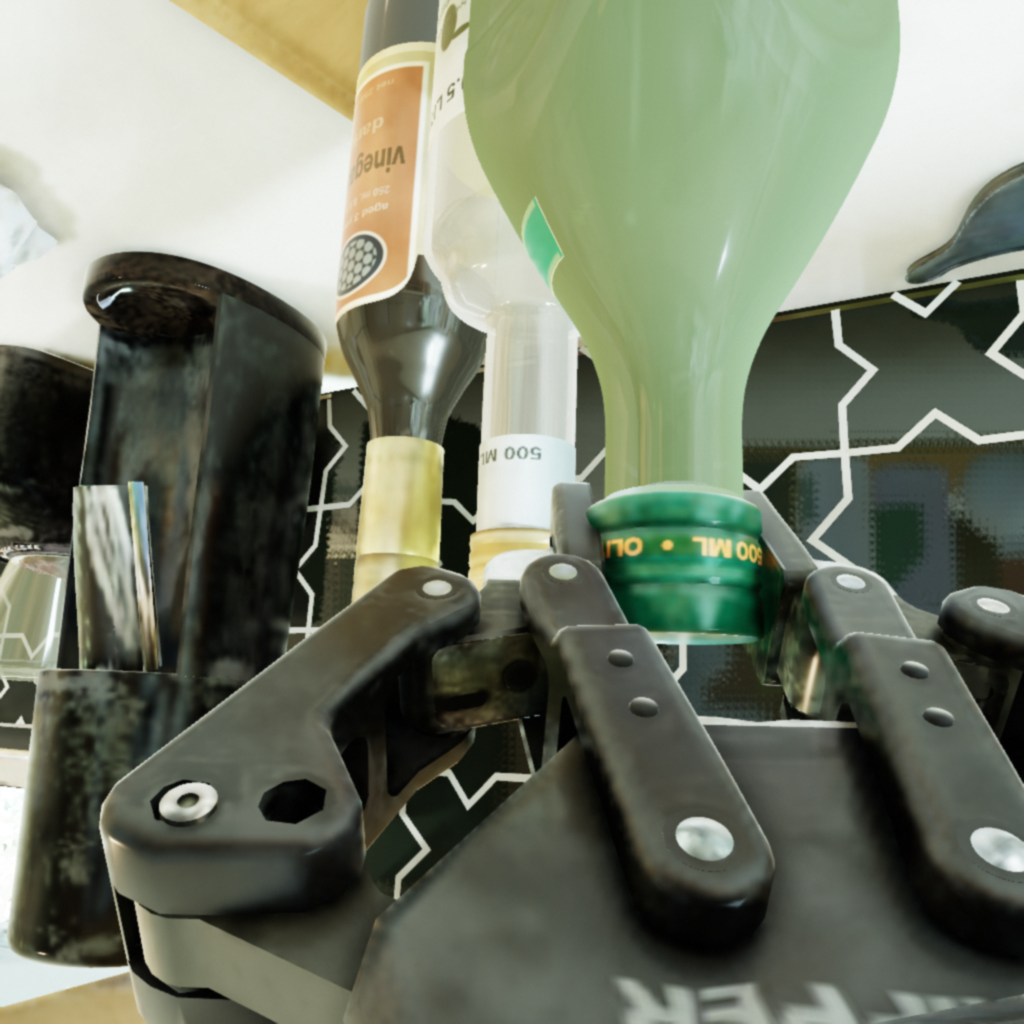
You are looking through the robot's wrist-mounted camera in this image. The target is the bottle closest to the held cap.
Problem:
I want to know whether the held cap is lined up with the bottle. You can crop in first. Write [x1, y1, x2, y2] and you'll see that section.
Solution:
[580, 430, 830, 680]
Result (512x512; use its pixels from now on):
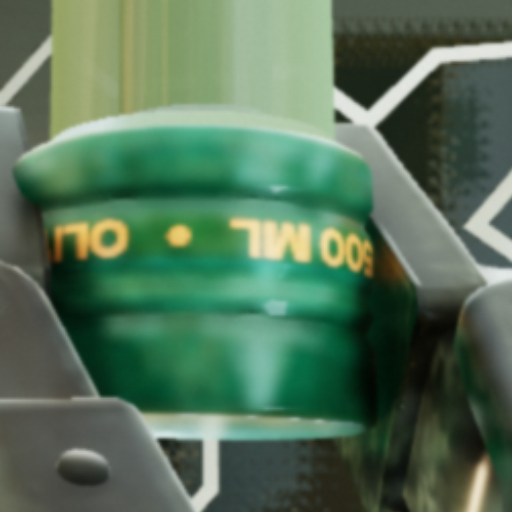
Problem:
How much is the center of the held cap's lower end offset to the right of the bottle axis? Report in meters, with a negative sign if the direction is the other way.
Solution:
-0.0002
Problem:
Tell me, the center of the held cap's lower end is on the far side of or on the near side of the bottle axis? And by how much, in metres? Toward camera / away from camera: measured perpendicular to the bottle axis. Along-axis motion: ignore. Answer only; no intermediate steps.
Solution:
Near side, 0.0038 m
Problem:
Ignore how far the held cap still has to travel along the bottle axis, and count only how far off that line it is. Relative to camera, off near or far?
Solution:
Near
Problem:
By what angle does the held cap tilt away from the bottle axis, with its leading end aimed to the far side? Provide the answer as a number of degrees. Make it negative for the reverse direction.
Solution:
-2
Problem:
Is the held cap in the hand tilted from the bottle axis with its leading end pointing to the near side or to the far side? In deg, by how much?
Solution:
Near side, 2°
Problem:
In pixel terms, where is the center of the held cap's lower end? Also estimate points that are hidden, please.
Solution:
(188, 162)
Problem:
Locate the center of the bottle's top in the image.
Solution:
(190, 148)
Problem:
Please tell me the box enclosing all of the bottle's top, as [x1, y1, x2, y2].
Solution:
[49, 110, 336, 180]
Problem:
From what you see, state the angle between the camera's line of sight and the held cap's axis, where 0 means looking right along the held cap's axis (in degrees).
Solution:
78°
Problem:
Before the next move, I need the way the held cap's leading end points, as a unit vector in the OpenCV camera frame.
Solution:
[0.04, -0.98, 0.21]
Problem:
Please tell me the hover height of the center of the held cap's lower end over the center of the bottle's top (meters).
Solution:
0.0023 m
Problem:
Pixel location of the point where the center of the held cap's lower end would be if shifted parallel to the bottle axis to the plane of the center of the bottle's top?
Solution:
(188, 137)
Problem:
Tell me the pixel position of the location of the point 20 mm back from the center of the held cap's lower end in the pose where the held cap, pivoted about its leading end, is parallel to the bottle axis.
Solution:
(188, 390)
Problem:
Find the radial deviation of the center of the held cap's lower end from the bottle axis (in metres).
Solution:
0.0038 m
